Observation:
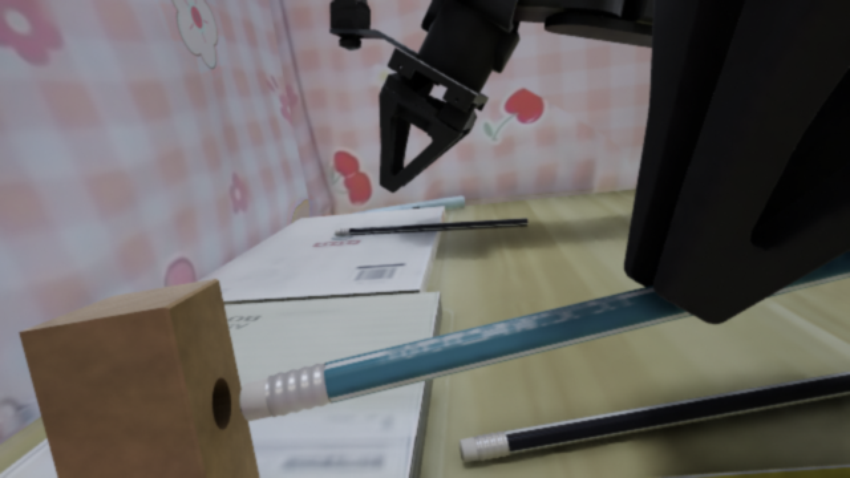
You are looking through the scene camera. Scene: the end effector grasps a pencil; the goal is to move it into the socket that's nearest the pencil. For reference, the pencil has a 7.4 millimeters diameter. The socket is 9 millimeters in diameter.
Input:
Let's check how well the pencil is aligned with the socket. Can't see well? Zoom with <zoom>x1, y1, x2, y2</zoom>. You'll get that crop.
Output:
<zoom>150, 198, 430, 478</zoom>
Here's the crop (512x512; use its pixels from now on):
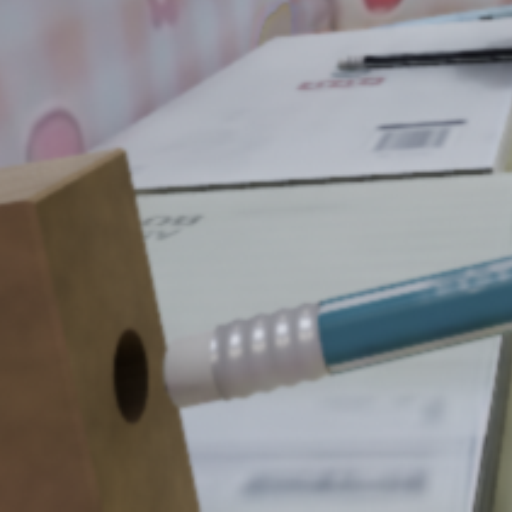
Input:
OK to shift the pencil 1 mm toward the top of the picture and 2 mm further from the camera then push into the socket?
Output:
No. Tilt the pencil's back end 5° further from the camera, pivoting on its leading end. Then make that move, and push it straight in.
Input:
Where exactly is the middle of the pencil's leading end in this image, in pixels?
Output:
(173, 374)
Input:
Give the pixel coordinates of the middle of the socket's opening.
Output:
(131, 375)
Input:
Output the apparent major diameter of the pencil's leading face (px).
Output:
71 px
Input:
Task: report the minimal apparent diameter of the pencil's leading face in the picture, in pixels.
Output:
28 px
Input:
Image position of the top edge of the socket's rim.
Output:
(129, 328)
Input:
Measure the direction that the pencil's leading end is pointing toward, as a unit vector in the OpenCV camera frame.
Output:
[-0.97, 0.21, -0.07]
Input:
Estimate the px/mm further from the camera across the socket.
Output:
3.9
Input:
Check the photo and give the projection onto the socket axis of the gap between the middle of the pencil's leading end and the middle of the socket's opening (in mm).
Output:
5 mm
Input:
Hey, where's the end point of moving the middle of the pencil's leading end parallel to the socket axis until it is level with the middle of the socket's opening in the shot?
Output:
(124, 384)
